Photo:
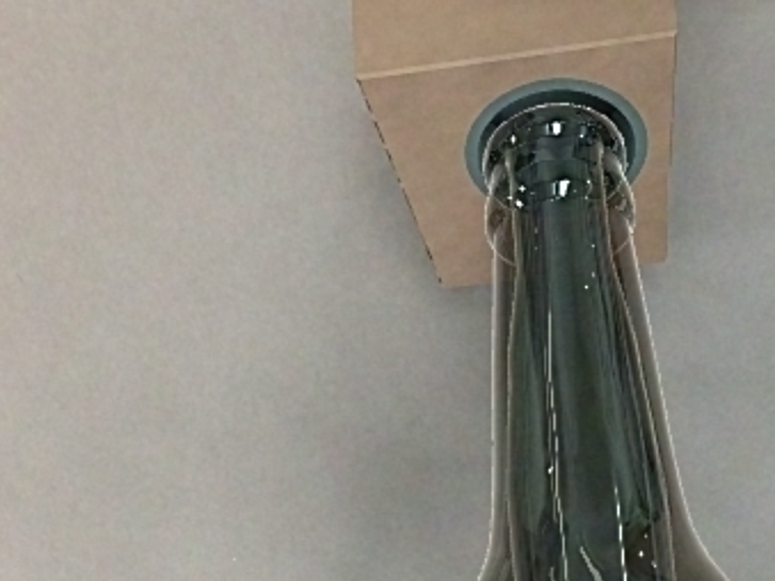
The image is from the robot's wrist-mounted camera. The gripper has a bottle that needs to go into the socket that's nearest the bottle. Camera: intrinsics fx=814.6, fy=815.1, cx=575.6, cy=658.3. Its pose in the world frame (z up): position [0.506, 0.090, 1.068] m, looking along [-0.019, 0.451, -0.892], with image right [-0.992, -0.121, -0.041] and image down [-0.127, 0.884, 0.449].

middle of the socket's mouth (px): [556, 155]
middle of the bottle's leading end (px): [553, 150]
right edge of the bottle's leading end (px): [623, 142]
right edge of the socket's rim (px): [635, 147]
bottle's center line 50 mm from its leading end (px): [579, 421]
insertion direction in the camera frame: [-0.08, -0.99, 0.14]
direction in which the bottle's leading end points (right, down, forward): [-0.09, -0.99, 0.06]
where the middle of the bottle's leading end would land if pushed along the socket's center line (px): [551, 128]
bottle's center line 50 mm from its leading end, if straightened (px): [574, 411]

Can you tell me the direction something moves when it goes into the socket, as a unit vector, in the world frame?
[0.20, -0.80, -0.57]

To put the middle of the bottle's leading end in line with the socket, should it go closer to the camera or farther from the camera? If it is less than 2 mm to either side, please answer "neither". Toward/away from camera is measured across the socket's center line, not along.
farther

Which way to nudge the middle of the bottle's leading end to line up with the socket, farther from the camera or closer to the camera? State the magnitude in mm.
farther, 6.5 mm

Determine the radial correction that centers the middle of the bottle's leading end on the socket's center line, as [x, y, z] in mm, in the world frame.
[-1.0, 3.6, -5.4]

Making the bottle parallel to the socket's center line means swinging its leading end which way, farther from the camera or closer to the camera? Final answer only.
farther

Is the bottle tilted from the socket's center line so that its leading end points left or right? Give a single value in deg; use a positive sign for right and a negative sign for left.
-1

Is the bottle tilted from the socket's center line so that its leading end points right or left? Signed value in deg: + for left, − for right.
1

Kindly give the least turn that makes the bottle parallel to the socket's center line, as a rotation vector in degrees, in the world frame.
[5, 1, 0]
